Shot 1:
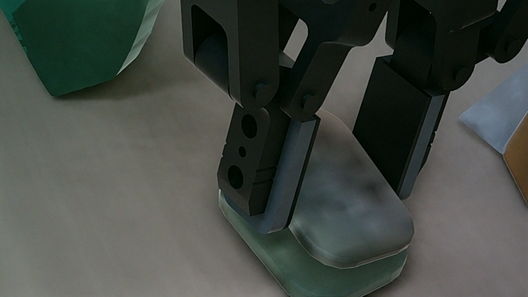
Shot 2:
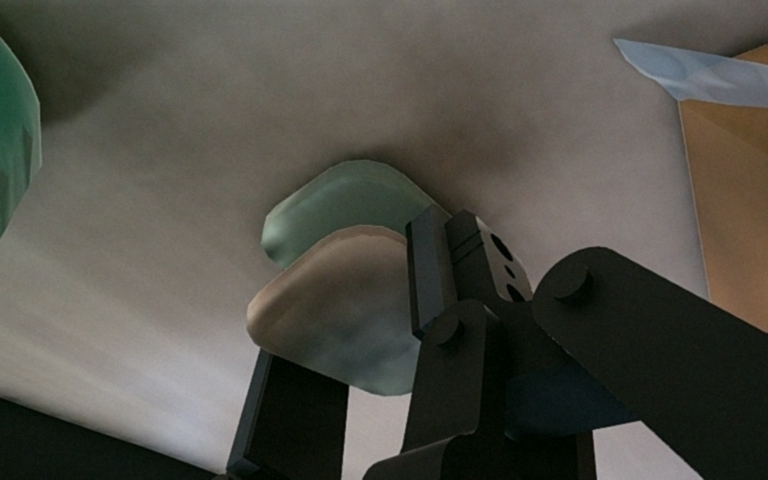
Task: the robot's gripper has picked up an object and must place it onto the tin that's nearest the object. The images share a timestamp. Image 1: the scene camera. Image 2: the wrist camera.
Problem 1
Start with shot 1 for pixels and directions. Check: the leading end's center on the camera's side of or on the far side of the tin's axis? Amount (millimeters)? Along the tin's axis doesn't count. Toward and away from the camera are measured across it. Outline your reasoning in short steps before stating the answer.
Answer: Shot 1: leading end at (322, 188), tin at (314, 217)
Shot 2: leading end at (379, 315), tin at (383, 267)
Let g be the gap along the axis, d the offset away from shot 1's camera, and s the offset to the right in shot 1
s ≈ 0.0 mm
In shot 1 it looks 8.1 mm out along the axis: 0.66 g + 0.75 d = 8.1
In shot 2 it looks 10.5 mm out along the axis: 0.78 g - 0.63 d = 10.5
Solving: g = 13.0 mm, d = -0.6 mm
=> 0.6 mm to the camera's side
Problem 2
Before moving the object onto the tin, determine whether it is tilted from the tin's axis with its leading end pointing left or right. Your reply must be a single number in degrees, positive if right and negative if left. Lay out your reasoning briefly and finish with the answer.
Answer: Leading end at (322, 188)
10 mm back along its center line: (337, 165)
If it were straight, that would be at (328, 164)
The difference has a component of 8.9 px right
At about 3.67 px/mm, that's 8.9 / 3.67 = 2.4 mm
Its rear end leans asin(2.4 / 10) = 14° that way, so its leading end points left
=> -14
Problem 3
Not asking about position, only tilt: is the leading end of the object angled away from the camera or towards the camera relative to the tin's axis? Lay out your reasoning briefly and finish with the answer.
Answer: Leading end at (322, 188)
10 mm back along its center line: (337, 165)
If it were straight, that would be at (328, 164)
The difference has a component of 2.6 px away from the camera
At about 2.67 px/mm, that's 2.6 / 2.67 = 1.0 mm
Its rear end leans asin(1.0 / 10) = 6° that way, so its leading end points towards the camera
=> Towards
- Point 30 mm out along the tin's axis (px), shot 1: (333, 145)
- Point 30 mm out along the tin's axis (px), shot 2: (374, 384)
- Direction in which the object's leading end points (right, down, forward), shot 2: [-0.19, -0.67, 0.72]
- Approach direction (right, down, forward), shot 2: [0.06, -0.74, 0.66]
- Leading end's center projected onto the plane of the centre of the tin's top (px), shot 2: (383, 269)
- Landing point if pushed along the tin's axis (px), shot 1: (314, 219)
